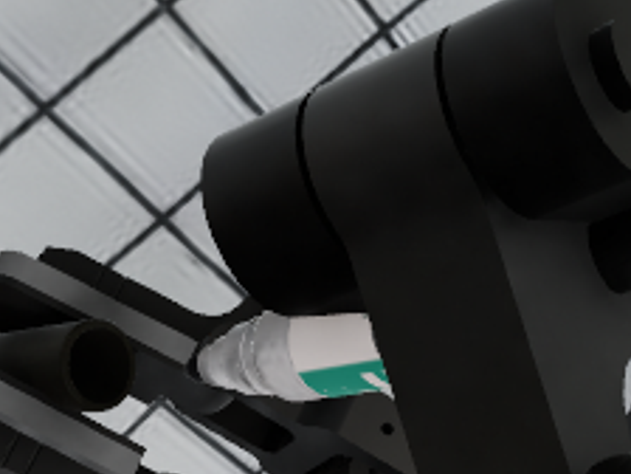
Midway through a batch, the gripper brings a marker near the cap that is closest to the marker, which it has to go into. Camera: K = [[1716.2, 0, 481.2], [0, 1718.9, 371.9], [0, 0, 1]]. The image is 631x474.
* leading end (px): x=185, y=370
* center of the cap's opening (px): x=100, y=365
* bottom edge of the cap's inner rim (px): x=103, y=403
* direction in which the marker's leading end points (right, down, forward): [-0.71, 0.11, 0.70]
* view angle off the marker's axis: 36°
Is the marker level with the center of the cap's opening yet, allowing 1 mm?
no
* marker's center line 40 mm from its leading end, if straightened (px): x=359, y=356
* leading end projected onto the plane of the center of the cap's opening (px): x=115, y=375
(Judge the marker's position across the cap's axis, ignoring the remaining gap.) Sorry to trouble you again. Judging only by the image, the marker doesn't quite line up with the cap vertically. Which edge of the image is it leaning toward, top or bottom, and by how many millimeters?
Bottom, 2.0 mm
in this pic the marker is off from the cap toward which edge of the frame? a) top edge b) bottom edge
b
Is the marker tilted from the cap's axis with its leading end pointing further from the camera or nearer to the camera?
further
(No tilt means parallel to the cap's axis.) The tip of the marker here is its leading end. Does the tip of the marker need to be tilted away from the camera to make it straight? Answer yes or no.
no
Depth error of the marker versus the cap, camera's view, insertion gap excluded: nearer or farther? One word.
farther
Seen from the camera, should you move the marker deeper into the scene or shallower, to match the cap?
Shallower
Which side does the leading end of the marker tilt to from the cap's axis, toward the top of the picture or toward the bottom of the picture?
down
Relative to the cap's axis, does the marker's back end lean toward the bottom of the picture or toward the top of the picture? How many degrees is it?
up, 3°
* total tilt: 6°
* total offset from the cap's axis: 3.6 mm
